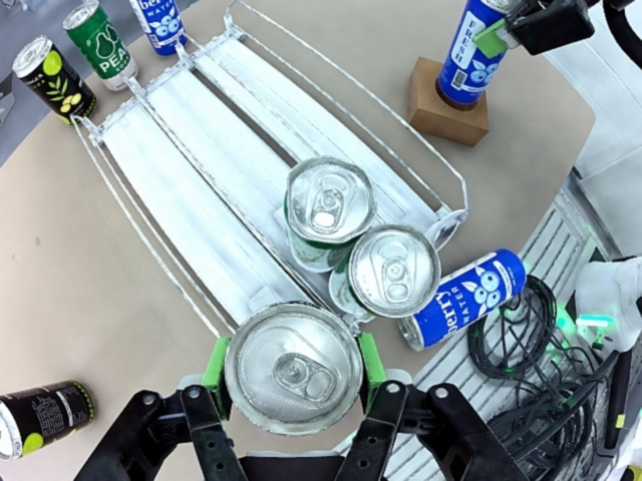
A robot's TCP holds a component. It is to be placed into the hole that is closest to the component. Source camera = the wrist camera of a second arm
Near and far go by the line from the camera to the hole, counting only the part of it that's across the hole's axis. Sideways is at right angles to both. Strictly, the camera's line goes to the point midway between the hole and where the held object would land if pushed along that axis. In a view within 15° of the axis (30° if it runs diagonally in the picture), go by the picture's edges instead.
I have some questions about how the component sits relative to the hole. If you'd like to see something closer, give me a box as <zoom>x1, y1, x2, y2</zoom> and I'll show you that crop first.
<zoom>400, 0, 570, 170</zoom>
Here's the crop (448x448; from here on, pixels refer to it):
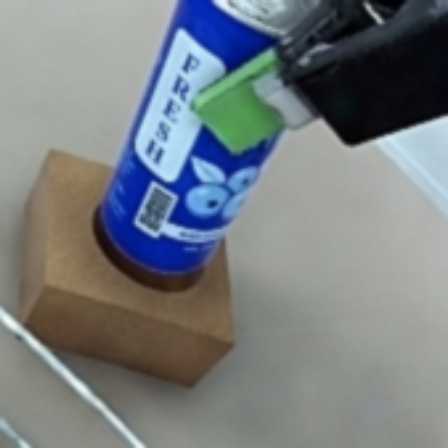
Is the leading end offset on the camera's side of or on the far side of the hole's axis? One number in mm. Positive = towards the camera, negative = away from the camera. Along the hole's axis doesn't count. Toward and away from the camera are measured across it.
2.6
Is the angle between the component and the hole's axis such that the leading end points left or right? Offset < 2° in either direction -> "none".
right
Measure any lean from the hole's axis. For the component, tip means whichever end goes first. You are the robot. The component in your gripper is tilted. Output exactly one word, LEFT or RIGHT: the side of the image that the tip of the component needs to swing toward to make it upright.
LEFT
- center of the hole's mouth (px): (149, 241)
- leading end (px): (154, 233)
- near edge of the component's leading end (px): (134, 263)
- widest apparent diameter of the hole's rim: 127 px
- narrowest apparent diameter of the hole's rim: 79 px
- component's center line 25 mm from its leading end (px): (173, 195)
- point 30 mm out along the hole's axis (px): (178, 199)
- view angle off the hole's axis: 48°
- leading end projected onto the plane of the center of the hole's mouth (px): (147, 244)
